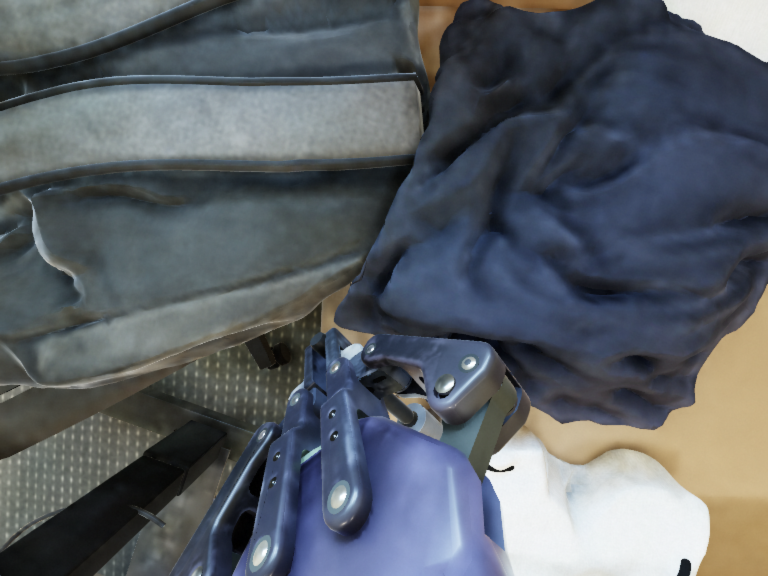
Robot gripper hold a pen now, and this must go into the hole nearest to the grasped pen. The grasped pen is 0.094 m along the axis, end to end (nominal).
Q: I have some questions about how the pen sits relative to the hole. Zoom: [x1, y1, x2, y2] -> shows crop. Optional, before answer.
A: [350, 380, 450, 480]
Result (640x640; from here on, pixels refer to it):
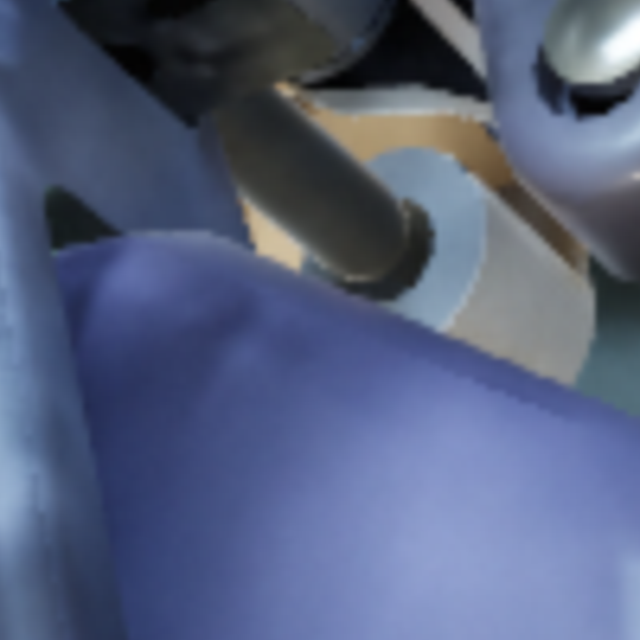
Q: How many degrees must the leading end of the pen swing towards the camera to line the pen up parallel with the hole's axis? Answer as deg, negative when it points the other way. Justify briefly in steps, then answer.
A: Leading end at (374, 241)
20 mm back along its center line: (271, 152)
If it were straight, that would be at (271, 150)
The difference has a component of 1.9 px nearer to the camera
At about 6.78 px/mm, that's 1.9 / 6.78 = 0.3 mm
Its tail end leans asin(0.3 / 20) = 1° that way, so its leading end points further from the camera
Answer: 1
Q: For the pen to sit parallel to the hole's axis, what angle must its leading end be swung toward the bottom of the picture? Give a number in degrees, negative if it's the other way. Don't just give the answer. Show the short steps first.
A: Leading end at (374, 241)
20 mm back along its center line: (271, 152)
If it were straight, that would be at (271, 150)
The difference has a component of 1.9 px toward the bottom of the picture
At about 9.94 px/mm, that's 1.9 / 9.94 = 0.2 mm
Its tail end leans asin(0.2 / 20) = 1° that way, so its leading end points toward the top of the picture
Answer: 1
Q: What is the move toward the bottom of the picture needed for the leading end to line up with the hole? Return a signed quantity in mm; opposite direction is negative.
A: -0.4
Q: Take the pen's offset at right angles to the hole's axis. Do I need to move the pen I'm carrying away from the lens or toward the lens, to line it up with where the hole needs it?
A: I need to move it away from the lens.
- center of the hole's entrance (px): (389, 249)
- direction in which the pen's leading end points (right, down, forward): [0.58, 0.67, 0.47]
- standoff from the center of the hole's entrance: 5.4 mm
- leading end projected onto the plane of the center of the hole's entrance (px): (401, 264)
